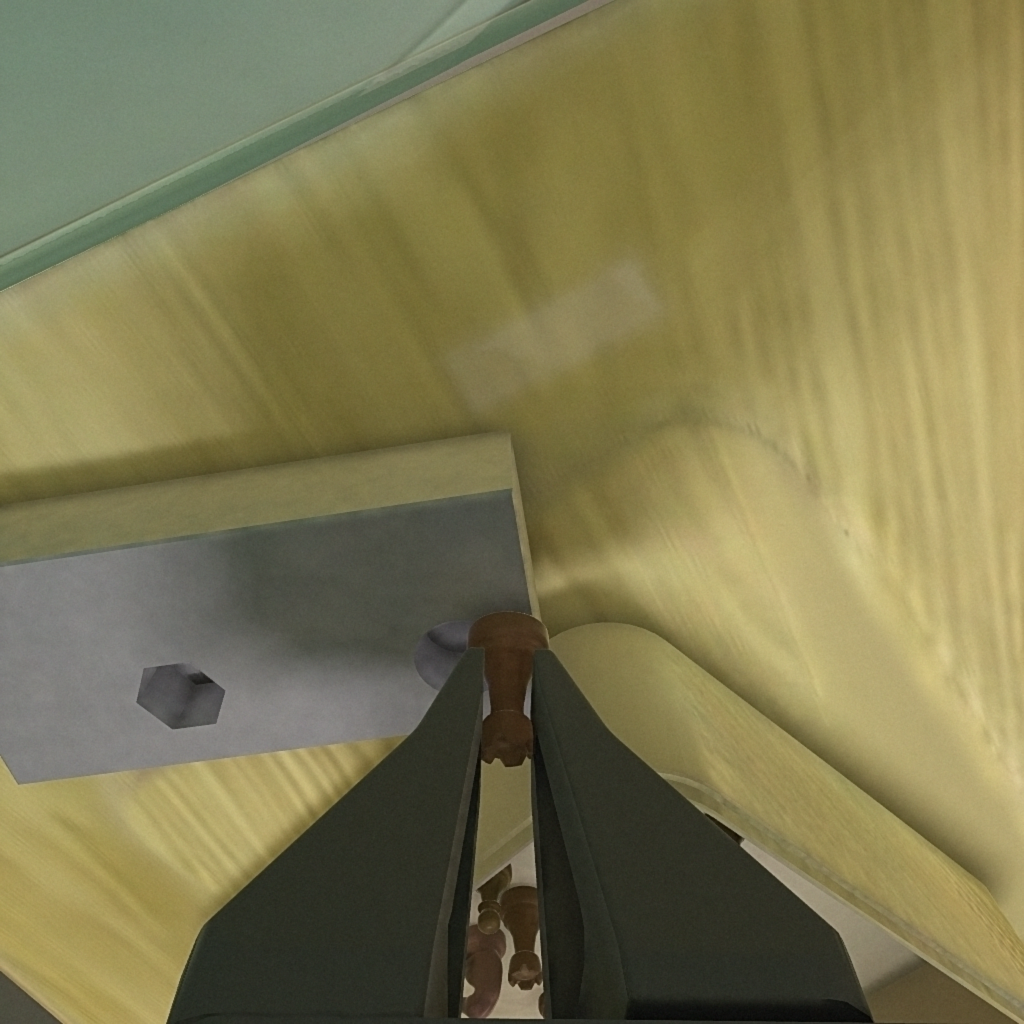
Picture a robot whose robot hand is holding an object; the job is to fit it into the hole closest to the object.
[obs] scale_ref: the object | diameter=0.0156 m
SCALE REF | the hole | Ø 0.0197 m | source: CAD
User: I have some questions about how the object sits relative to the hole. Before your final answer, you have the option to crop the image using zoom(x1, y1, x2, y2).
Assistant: zoom(340, 480, 690, 830)
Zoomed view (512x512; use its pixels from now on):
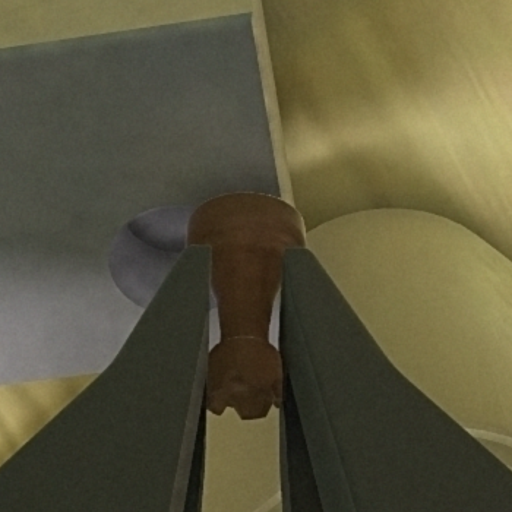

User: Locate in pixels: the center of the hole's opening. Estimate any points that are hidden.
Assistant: (177, 262)

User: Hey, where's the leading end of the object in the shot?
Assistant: (245, 225)

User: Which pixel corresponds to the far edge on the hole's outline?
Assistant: (177, 316)

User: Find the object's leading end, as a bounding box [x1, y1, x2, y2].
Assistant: [186, 190, 304, 258]

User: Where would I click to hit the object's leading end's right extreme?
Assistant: (305, 227)

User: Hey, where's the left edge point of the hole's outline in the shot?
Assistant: (108, 260)

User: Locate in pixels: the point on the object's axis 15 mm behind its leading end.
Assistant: (245, 328)

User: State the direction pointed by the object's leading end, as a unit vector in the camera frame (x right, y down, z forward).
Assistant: [0.00, -0.72, 0.69]

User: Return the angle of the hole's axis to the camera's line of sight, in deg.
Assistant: 38

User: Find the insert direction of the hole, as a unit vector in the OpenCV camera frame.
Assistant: [-0.02, -0.46, 0.89]

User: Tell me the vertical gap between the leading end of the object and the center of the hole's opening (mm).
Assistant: 8

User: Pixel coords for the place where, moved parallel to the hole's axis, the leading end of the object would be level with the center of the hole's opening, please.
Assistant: (245, 191)

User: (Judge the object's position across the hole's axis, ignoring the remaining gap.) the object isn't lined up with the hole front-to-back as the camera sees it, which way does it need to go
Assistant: back, away from the camera

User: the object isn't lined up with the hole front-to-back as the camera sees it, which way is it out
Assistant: forward, toward the camera

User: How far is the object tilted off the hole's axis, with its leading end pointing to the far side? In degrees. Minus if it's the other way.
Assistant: -19

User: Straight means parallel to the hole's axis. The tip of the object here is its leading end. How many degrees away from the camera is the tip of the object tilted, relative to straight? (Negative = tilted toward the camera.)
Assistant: -19°
